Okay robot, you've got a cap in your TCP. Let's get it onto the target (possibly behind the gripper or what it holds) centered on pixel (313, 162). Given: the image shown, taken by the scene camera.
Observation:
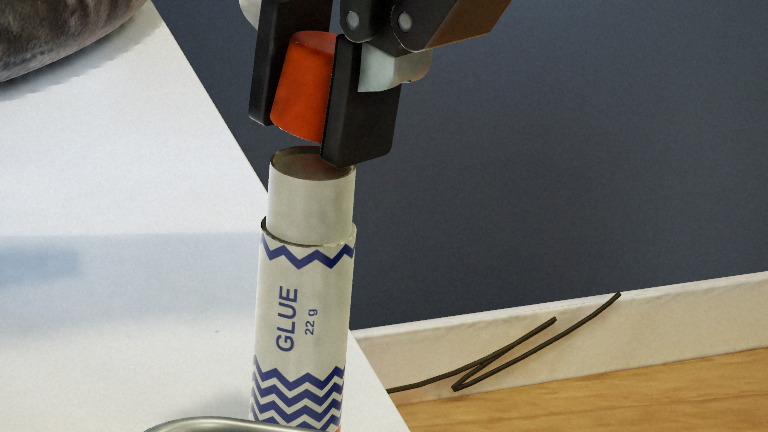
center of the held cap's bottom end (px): (317, 128)

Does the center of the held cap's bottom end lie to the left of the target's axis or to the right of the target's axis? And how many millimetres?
right, 0.4 mm
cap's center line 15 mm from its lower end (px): (330, 78)
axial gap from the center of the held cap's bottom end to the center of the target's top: 4.6 mm
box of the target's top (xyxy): [270, 145, 356, 180]
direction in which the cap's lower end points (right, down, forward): [-0.25, 0.92, 0.31]
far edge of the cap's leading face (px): (317, 115)
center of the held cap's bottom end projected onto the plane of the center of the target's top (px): (316, 143)
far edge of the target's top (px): (314, 145)
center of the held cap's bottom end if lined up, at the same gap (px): (314, 147)

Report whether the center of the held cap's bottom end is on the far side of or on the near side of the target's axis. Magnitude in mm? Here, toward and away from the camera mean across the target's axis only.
far side, 13.2 mm

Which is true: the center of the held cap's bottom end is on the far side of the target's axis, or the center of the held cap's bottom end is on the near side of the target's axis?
far side

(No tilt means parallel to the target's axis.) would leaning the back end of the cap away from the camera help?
no

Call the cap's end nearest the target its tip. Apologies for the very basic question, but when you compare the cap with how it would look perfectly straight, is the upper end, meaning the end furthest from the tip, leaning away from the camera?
Yes
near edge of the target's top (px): (311, 180)
